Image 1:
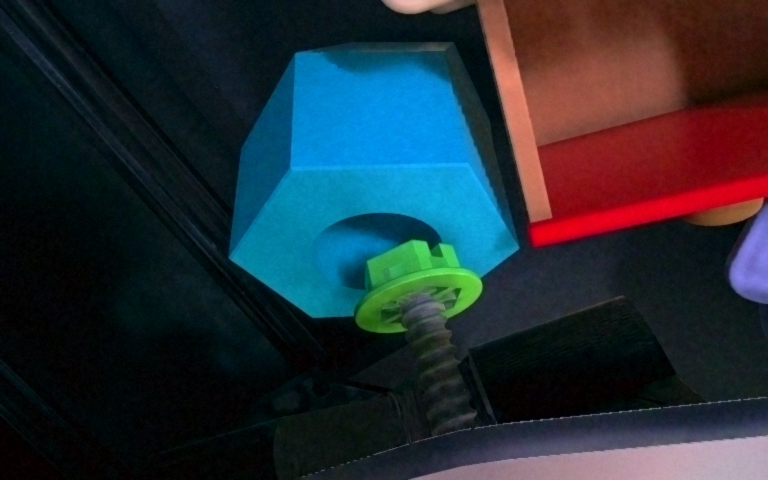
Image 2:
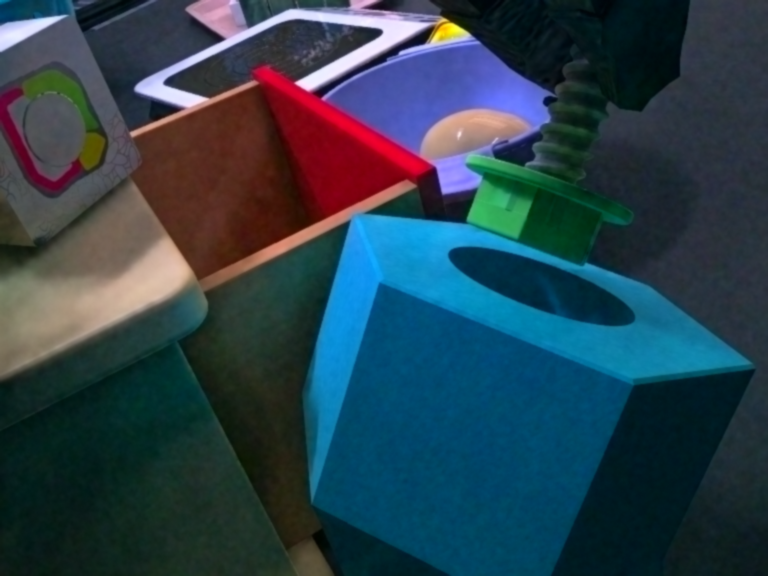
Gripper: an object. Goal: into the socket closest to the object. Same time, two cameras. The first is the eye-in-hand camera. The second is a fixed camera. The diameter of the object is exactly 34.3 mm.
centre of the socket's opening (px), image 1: [376, 255]
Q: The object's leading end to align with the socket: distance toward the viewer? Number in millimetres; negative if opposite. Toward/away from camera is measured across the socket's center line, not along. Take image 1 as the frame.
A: -1.3
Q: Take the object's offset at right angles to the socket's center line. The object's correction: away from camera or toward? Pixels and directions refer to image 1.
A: Away from the camera.
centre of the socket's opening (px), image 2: [540, 282]
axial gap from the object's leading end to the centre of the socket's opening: 4.7 mm
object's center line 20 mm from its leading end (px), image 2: [563, 150]
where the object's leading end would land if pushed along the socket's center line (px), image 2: [517, 267]
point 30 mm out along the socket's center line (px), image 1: [383, 354]
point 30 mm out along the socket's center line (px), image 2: [597, 131]
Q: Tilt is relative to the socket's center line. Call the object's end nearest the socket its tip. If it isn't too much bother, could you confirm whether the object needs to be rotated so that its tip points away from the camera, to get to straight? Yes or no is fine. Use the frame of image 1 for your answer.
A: Yes
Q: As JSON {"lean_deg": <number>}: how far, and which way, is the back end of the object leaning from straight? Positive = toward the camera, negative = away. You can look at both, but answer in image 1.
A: {"lean_deg": -7.1}
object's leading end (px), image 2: [525, 245]
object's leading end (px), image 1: [407, 263]
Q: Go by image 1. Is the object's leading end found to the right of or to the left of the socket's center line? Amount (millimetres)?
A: 8.1 mm right
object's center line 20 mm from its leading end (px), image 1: [427, 331]
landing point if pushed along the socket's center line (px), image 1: [405, 249]
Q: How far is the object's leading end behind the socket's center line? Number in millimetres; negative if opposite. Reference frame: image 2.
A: 6.4
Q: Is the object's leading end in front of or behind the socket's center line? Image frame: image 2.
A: behind
